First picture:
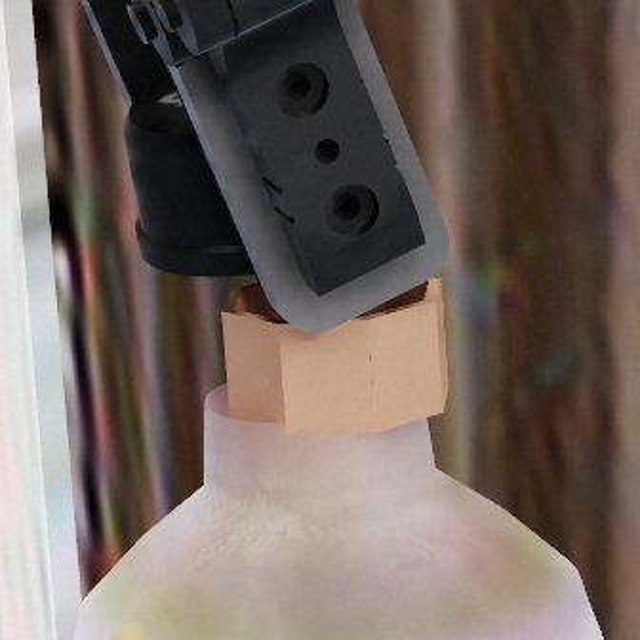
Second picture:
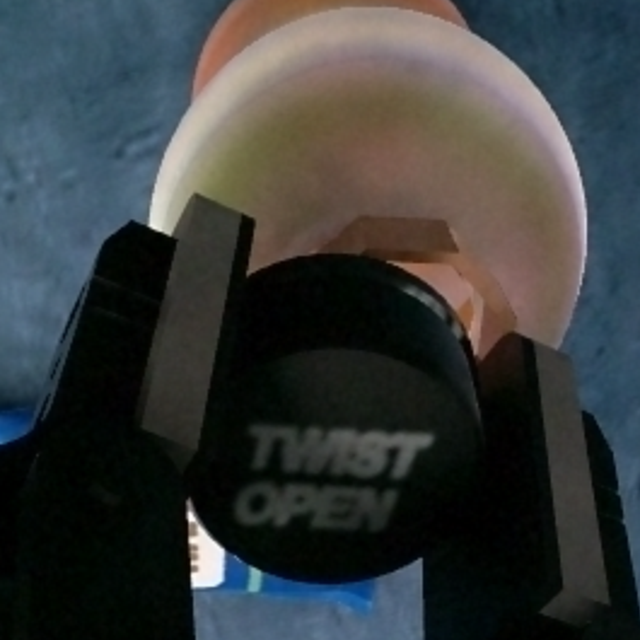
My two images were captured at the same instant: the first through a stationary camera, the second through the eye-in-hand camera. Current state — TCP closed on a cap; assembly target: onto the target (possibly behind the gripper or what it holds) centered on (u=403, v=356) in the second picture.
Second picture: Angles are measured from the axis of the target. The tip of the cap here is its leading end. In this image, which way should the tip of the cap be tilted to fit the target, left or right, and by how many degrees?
Left, 1.6 degrees
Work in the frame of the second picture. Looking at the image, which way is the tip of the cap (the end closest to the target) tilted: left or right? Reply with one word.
right
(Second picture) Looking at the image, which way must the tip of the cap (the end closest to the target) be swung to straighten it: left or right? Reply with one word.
left
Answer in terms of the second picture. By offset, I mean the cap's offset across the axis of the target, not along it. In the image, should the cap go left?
No
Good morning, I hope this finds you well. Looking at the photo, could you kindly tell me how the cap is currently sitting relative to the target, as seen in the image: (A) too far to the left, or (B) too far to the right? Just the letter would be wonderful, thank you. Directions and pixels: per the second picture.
A
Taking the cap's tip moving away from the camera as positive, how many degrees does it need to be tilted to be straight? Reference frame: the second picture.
8.5°
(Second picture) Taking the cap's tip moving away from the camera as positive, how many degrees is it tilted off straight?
-8.5°
